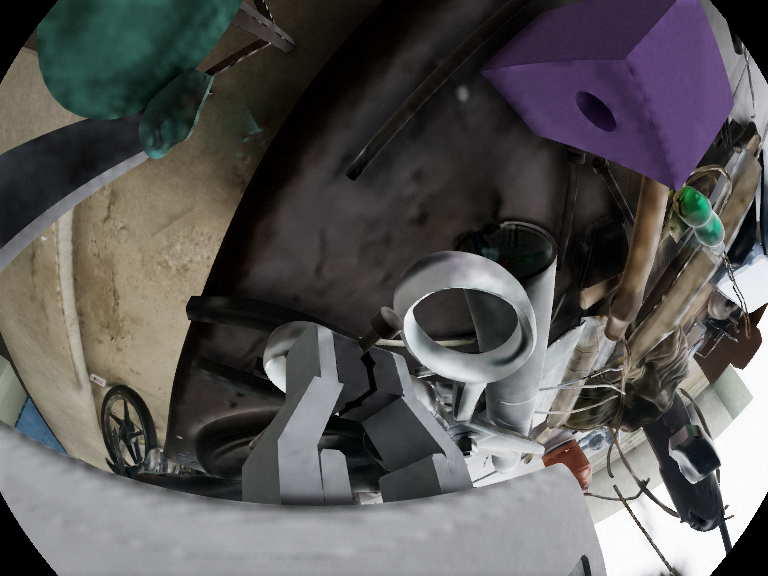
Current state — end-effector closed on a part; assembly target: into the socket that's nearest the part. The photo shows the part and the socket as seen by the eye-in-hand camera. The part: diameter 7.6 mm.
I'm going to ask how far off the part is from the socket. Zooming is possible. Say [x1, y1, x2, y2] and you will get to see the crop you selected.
[260, 10, 700, 450]
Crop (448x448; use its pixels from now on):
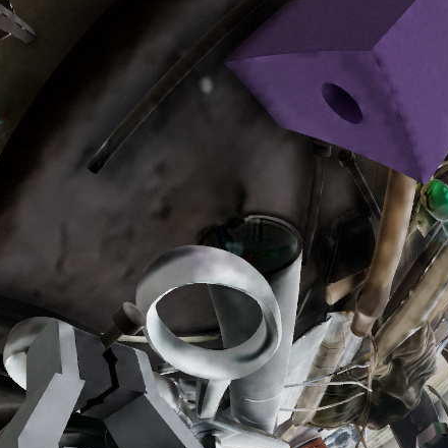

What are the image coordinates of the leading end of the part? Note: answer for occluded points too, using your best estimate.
(134, 313)

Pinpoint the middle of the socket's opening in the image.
(341, 103)

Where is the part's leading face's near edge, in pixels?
(129, 318)

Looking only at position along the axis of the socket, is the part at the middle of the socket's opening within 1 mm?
No

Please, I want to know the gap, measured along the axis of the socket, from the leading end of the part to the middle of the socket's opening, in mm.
70.9 mm

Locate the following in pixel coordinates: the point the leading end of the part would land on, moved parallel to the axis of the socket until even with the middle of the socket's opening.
(338, 105)

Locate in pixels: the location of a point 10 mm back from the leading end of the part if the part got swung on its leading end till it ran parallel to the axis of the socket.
(110, 337)

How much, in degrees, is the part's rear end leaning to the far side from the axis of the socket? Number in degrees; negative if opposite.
+0.9

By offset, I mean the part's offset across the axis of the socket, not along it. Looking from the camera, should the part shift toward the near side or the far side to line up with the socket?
Near side

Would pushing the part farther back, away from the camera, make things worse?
Yes
